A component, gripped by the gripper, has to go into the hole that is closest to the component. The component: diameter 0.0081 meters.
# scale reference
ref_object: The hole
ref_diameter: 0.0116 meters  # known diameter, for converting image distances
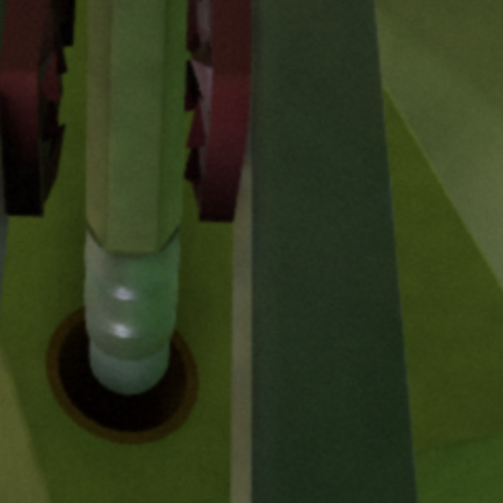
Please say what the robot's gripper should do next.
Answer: Swing the component's rear end 11.6° right and 3.2° away from the camera, pivoting on its leading end. Then guide it straight in.
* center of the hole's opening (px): (122, 370)
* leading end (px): (128, 363)
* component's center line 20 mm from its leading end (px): (133, 202)
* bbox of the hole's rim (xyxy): [57, 311, 187, 432]
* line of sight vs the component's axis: 37.0°
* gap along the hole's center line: 0.7 mm
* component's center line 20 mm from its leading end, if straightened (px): (183, 207)
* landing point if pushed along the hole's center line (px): (127, 368)
